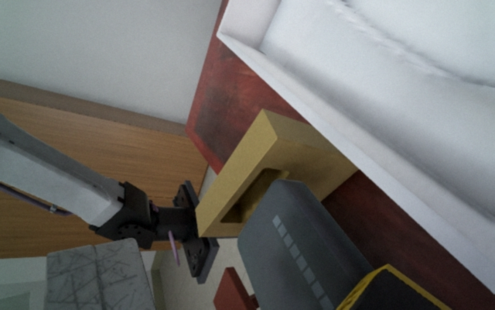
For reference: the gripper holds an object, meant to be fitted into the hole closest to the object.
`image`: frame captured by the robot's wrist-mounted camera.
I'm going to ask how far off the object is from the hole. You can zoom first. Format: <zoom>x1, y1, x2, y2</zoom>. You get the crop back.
<zoom>140, 40, 410, 310</zoom>
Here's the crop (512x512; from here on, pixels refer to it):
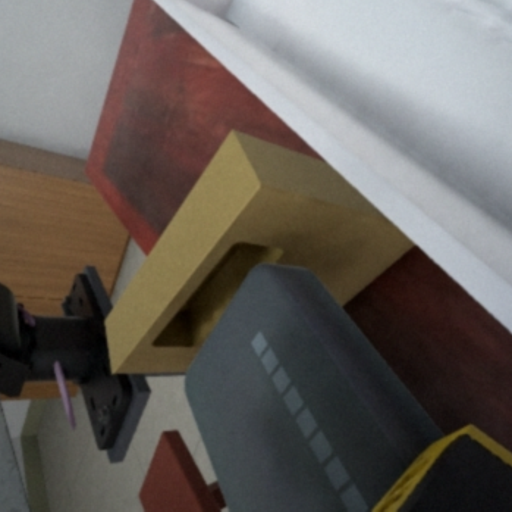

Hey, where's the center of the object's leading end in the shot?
(237, 322)

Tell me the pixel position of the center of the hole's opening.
(212, 301)

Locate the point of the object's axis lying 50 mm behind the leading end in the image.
(305, 446)

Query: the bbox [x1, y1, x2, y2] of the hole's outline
[149, 240, 286, 347]

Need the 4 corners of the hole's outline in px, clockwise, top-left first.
(235, 240), (286, 249), (195, 347), (149, 346)

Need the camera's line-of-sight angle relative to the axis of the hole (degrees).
61 degrees

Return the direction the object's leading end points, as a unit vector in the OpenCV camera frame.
[-0.36, -0.59, 0.72]

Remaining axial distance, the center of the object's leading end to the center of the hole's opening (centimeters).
1.08 cm

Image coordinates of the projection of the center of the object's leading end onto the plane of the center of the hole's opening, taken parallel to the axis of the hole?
(229, 299)

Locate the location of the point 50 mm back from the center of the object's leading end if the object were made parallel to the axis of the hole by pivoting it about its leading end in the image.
(287, 460)

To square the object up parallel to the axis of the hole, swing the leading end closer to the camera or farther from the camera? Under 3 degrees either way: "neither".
Closer

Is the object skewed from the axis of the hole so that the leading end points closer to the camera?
No

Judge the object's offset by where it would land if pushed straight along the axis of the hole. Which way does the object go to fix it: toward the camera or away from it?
Toward the camera, 2.8 mm.

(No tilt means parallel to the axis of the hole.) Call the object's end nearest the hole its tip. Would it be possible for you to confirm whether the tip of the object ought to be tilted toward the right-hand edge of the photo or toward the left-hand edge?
It ought to be tilted toward the right-hand edge.

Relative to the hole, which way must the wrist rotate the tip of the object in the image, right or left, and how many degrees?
Right, 8 degrees
